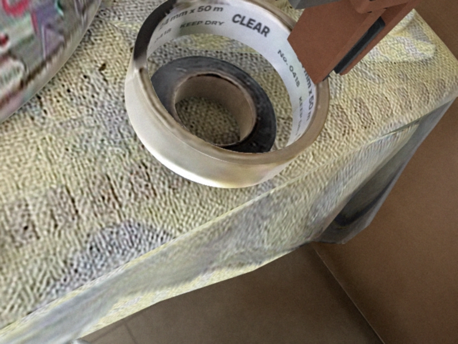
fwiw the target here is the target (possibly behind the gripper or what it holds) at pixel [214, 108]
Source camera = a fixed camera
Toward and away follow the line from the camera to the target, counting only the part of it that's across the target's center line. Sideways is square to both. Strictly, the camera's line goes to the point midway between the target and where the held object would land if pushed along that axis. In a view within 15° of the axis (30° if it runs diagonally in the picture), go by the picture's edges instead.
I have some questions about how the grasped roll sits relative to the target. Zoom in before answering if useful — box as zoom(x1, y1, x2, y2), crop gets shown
zoom(120, 0, 400, 280)
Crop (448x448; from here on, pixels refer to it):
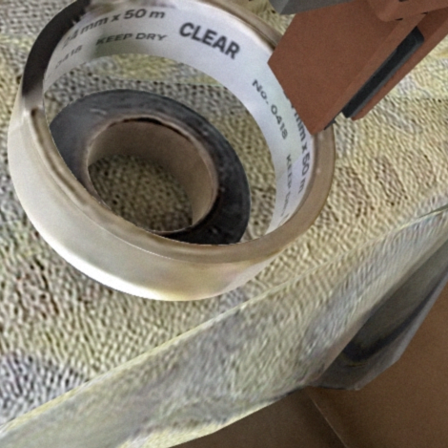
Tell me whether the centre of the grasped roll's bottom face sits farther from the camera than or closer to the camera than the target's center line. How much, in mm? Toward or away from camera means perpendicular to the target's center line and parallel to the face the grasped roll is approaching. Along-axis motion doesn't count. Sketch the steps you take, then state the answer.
Leading end at [158, 160], target at [151, 173]
Gap along the axis ≈ 6.6 mm
Pushed straight on, it lands at [152, 172]
Its miss has a component of 1.8 px farther from the camera
Scale that way ≈ 2.47 px/mm
Offset = 1.8 / 2.47 = 0.7 mm
Answer: 0.7 mm farther
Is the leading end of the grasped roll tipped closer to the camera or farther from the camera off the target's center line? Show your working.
If it were straight, the grasped roll would be seen about 40° from end-on
It's seen about 36° from end-on
Its upper end leans 40 - 36 = 4° closer to the camera, so its leading end points farther from the camera
Answer: Farther
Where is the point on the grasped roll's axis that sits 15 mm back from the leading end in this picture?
[174, 134]
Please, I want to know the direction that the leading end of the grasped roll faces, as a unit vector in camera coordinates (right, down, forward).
[-0.33, 0.37, 0.87]
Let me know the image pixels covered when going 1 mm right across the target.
3.1
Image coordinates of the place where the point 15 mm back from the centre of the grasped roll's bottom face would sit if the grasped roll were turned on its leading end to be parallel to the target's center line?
[172, 131]
